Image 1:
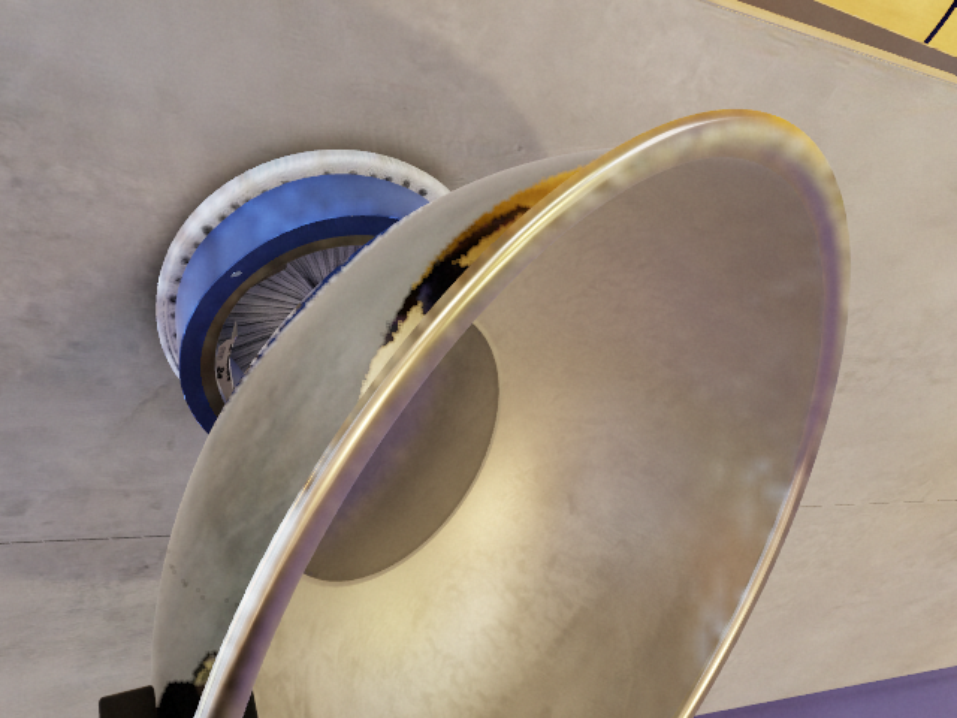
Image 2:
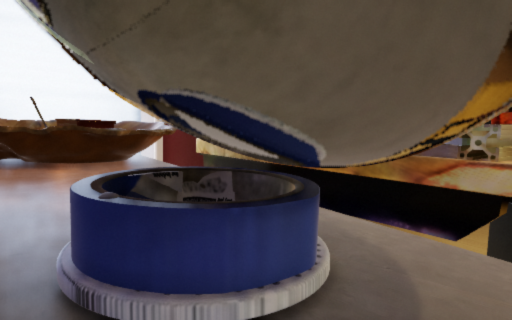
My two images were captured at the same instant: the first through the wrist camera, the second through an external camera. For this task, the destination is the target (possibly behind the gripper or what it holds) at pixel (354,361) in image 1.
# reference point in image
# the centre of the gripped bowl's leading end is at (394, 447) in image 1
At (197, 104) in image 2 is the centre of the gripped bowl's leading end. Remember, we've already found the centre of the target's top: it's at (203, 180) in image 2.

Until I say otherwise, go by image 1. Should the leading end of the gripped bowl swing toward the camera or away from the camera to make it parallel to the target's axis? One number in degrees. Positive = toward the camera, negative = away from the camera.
+3
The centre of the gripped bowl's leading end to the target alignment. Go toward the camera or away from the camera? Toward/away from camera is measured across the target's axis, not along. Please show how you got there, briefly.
Image 1: leading end at (394, 447), target at (354, 361)
Image 2: leading end at (197, 104), target at (203, 180)
Let g be the gap along the axis, d the offset away from image 1's camera, and s the offset to the right in image 1
s ≈ 2.7 mm
In image 1 it looks 25.3 mm out along the axis: 0.64 g + 0.77 d - 0.01 s = 25.3
In image 2 it looks 28.1 mm out along the axis: 0.99 g - 0.13 d - 0.09 s = 28.1
Solving: g = 29.7 mm, d = 8.2 mm
Answer: Toward
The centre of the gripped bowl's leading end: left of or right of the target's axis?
Right
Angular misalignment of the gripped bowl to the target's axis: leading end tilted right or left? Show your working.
Leading end at (394, 447)
50 mm back along its center line: (534, 539)
If it were straight, that would be at (450, 600)
The difference has a component of 100.5 px right
At about 4.42 px/mm, that's 100.5 / 4.42 = 22.7 mm
Its rear end leans asin(22.7 / 50) = 27° that way, so its leading end points left
Answer: Left
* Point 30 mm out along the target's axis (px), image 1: (378, 430)
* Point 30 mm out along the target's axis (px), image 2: (204, 105)
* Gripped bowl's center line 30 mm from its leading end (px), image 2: (232, 27)
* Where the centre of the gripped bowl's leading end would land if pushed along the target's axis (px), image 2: (196, 184)
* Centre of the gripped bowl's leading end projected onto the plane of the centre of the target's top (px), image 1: (370, 378)
